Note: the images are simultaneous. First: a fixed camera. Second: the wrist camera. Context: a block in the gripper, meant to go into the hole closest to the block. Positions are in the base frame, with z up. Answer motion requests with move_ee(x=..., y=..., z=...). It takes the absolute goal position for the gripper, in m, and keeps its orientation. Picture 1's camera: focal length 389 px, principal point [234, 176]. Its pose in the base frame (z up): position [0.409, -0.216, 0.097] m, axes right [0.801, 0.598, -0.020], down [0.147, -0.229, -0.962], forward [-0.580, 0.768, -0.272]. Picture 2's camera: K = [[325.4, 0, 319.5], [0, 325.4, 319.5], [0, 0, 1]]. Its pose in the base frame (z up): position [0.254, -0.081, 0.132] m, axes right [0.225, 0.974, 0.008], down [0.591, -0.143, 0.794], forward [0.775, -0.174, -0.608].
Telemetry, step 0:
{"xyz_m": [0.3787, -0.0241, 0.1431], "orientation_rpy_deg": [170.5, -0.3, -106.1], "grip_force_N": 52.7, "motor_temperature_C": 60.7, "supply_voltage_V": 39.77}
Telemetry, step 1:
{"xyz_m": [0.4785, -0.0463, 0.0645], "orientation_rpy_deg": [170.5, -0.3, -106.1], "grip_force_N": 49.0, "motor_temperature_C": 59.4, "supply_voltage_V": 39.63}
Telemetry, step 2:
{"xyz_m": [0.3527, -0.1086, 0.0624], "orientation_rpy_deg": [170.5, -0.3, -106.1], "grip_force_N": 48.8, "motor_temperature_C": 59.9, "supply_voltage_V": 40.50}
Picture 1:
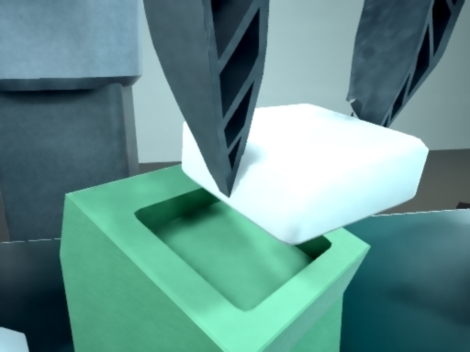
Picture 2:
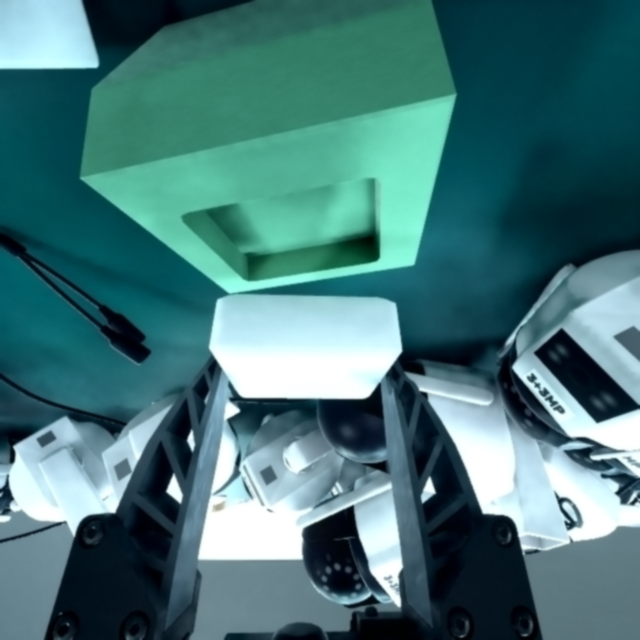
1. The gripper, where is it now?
[0.3527, -0.1086, 0.0624]
